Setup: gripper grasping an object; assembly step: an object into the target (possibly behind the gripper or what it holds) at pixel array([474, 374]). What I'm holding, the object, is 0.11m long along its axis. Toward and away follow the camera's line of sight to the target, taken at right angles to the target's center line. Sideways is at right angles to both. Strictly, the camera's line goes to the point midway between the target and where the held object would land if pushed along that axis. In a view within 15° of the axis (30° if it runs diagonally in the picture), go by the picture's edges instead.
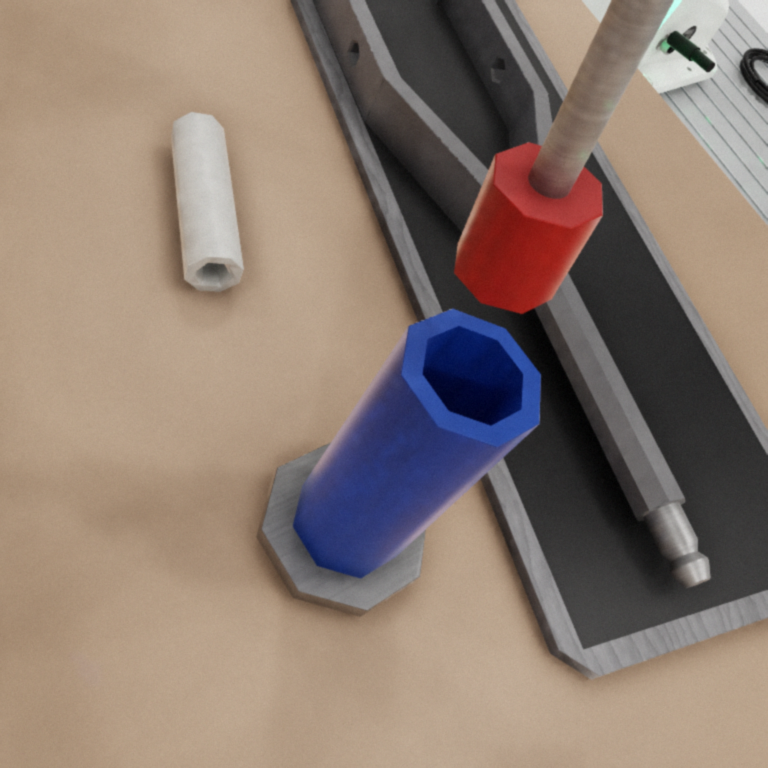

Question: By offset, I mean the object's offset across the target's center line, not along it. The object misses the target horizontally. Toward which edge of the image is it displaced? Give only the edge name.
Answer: left
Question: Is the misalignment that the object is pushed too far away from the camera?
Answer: Yes
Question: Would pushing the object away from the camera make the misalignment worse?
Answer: Yes
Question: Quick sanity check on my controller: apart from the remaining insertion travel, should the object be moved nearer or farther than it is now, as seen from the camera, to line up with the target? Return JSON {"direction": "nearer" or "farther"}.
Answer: {"direction": "nearer"}
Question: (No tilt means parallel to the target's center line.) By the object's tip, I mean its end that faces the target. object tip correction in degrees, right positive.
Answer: -7
